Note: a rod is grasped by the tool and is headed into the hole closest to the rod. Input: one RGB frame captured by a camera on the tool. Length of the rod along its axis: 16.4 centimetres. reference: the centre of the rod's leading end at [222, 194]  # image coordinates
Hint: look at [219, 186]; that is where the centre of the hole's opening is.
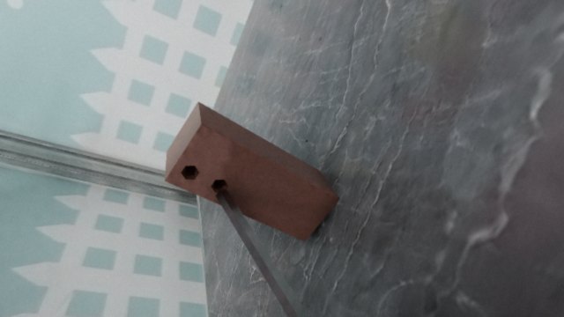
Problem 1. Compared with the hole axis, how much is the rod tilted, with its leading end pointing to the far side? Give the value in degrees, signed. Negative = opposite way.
-4

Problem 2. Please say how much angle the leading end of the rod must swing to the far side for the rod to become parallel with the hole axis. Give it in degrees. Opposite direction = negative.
4

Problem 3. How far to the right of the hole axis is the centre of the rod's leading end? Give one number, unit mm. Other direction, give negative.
0.4

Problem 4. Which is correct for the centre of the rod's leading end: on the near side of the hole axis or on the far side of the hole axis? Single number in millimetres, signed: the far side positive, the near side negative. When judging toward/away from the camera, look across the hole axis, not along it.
2.3

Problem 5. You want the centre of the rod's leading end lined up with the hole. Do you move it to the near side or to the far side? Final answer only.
near side

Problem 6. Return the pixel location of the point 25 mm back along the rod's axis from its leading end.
[248, 236]

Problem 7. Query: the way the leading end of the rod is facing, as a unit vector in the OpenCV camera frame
[-0.47, -0.46, 0.76]

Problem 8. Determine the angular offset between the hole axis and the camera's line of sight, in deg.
32

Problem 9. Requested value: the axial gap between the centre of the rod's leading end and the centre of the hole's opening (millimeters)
2.5

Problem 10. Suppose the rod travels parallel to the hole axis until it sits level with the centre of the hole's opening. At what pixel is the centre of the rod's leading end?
[221, 191]
